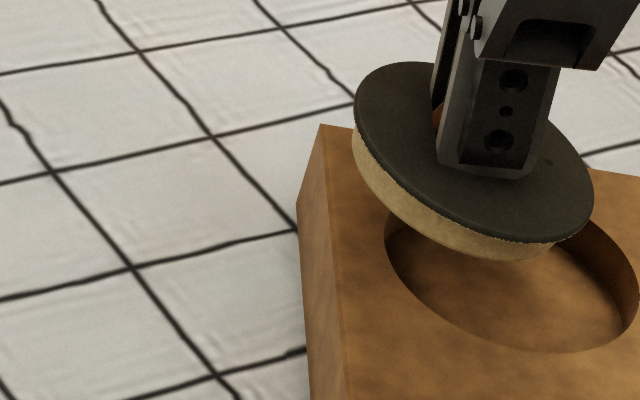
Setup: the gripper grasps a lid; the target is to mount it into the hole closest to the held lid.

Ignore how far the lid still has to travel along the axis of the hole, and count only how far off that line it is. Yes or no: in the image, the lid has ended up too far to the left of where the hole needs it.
Yes
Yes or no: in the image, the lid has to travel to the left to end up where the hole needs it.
No
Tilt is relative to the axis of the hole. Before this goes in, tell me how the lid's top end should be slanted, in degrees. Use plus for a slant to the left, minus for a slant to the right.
+9°
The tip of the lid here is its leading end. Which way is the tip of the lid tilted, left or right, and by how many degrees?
Left, 9 degrees
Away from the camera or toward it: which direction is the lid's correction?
Toward the camera.
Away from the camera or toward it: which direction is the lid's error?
Away from the camera.
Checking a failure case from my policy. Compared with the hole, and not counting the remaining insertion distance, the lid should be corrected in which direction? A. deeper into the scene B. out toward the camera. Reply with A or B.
B
